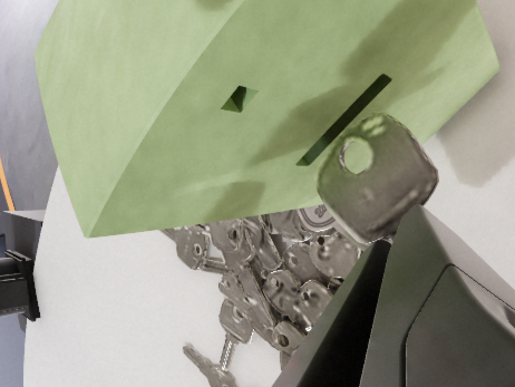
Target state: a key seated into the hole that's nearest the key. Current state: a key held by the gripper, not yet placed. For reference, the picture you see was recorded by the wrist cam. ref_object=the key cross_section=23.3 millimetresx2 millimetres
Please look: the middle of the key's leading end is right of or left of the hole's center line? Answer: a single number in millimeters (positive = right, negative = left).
-2

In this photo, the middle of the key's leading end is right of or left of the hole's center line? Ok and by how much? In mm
Left, 2 mm

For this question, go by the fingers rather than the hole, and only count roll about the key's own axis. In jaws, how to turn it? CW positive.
-2°

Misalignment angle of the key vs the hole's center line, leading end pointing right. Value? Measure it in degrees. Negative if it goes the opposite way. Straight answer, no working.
1

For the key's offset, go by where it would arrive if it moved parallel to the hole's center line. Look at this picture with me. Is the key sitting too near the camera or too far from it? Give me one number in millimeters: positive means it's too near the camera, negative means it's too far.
+4 mm

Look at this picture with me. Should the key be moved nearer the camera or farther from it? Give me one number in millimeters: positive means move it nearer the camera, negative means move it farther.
-4 mm

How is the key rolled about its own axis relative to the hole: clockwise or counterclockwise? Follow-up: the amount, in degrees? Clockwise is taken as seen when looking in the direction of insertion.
Counterclockwise, 1°

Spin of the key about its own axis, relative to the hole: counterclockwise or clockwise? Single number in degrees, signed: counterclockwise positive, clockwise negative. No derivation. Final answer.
1

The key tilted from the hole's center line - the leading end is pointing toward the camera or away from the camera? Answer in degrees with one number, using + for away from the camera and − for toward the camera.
1

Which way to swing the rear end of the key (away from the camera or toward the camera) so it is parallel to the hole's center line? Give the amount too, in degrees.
Away, 1°

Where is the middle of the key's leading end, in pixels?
(340, 137)

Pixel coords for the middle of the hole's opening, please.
(342, 122)

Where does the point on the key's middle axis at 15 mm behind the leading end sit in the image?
(385, 194)

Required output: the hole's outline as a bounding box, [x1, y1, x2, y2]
[294, 72, 393, 165]

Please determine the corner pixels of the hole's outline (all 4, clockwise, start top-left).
(382, 72), (393, 79), (309, 165), (294, 165)

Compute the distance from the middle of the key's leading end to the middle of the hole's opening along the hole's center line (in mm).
4 mm

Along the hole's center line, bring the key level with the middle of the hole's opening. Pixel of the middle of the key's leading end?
(329, 124)

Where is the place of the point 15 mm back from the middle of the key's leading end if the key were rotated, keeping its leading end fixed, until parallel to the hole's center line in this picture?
(387, 193)
